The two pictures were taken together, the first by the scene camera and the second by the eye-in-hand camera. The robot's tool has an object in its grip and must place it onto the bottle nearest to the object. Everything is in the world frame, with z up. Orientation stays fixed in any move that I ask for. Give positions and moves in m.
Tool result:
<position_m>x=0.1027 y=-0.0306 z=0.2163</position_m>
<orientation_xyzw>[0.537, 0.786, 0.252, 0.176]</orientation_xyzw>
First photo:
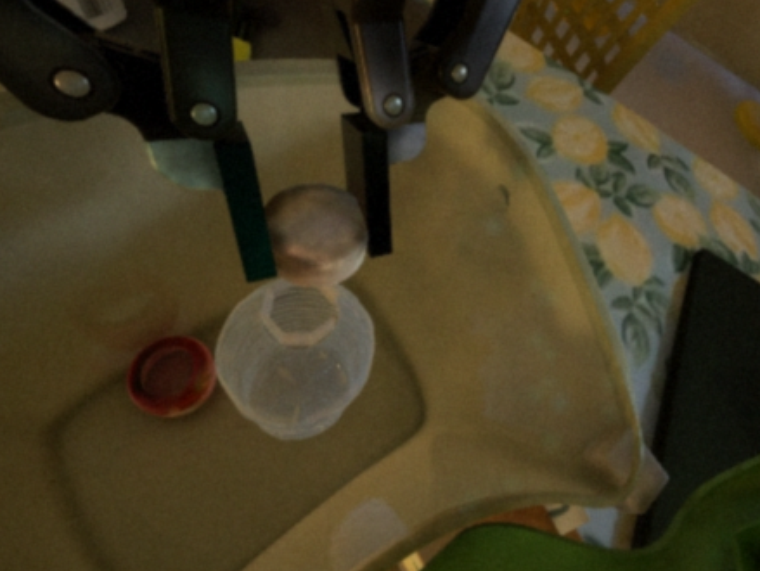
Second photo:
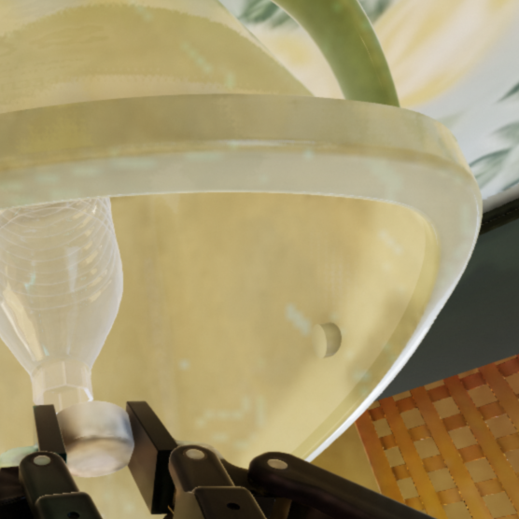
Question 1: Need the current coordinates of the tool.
x=0.1027 y=-0.0306 z=0.2163

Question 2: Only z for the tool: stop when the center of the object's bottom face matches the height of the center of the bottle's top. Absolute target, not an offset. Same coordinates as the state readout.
x=0.1027 y=-0.0306 z=0.1997
